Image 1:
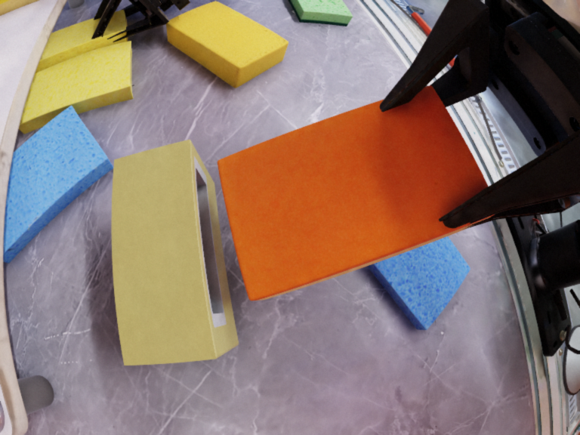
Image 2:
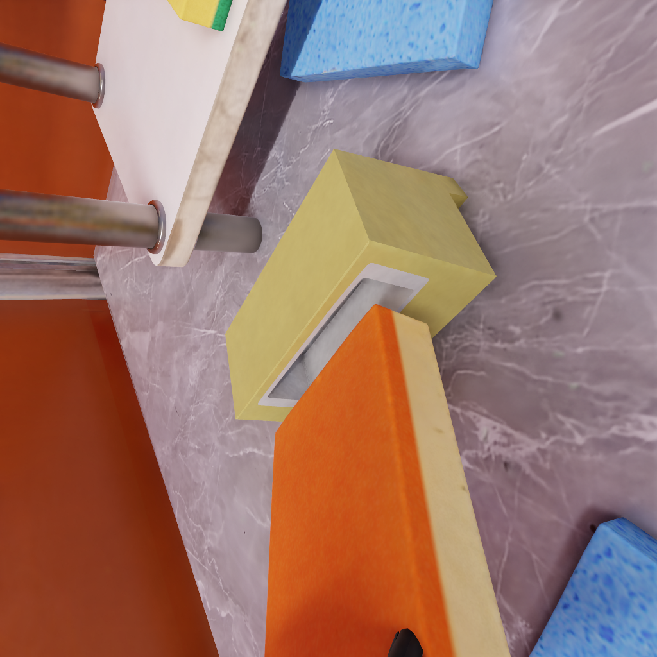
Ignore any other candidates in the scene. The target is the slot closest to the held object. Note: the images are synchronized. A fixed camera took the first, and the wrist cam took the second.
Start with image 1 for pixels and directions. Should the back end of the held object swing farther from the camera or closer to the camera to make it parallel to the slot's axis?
Farther

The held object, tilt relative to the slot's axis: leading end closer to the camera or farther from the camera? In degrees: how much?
12.3° farther

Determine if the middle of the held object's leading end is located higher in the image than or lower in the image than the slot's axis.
Higher

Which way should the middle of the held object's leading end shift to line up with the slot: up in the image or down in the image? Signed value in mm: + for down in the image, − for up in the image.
2.3

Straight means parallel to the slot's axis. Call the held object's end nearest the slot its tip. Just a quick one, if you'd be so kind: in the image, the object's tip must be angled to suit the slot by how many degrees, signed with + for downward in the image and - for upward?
-8.1°

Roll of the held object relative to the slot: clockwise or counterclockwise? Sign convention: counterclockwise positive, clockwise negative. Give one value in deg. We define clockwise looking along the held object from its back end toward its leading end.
-0.1

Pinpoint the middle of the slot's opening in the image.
(207, 240)

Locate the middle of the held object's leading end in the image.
(236, 230)

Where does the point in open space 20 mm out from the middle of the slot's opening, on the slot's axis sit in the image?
(247, 232)

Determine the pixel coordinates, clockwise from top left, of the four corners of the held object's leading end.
(214, 160), (231, 175), (261, 300), (245, 301)

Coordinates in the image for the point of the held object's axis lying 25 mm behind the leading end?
(285, 212)

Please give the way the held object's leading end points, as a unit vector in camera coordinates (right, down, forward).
[-0.93, 0.33, 0.15]

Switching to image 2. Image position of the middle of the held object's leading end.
(344, 381)

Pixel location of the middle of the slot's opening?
(333, 348)

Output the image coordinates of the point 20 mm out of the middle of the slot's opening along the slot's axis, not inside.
(347, 397)

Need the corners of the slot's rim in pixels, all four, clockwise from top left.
(360, 276), (416, 289), (314, 401), (266, 397)

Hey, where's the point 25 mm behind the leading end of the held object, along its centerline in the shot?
(349, 444)

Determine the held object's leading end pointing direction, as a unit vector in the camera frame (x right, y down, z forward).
[-0.04, -0.68, 0.73]

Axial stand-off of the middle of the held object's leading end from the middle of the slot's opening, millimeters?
15.2 mm

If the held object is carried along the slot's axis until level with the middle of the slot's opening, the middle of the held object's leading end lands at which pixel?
(334, 345)

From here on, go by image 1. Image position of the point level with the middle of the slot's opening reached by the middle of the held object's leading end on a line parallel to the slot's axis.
(206, 235)
